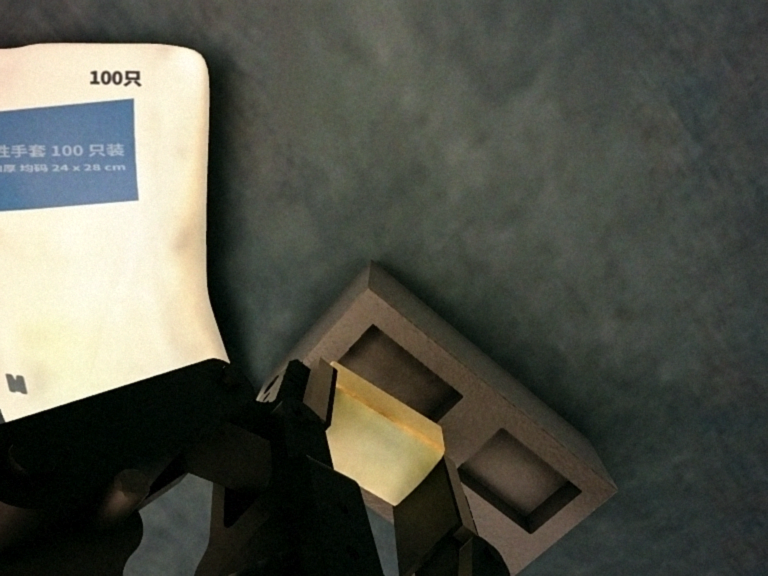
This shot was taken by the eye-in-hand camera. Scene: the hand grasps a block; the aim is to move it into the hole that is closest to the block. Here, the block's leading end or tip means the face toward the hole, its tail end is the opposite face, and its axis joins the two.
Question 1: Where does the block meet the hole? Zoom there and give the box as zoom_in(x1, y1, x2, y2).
zoom_in(240, 240, 540, 540)
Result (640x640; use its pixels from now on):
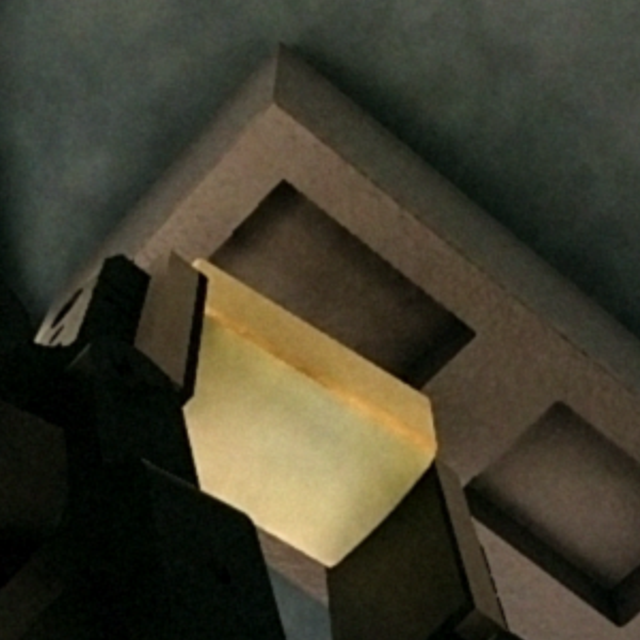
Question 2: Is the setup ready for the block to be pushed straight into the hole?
No. Roll the block 7° clockwise, as seen from its tail end. Shift the block 8.6 mm right. Then slide it straight in.
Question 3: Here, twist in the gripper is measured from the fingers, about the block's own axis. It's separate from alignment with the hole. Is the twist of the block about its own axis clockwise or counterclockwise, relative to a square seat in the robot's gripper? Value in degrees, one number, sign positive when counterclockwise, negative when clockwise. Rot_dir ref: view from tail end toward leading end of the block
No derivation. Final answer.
7
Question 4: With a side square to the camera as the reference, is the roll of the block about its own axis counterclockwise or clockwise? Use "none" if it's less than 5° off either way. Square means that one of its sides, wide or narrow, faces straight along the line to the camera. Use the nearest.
clockwise
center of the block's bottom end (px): (270, 383)
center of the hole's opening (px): (327, 313)
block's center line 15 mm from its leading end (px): (265, 441)
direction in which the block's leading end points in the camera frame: [0.02, -0.30, 0.95]
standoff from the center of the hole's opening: 22.5 mm
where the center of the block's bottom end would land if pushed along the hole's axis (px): (276, 310)
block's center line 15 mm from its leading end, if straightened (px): (265, 443)
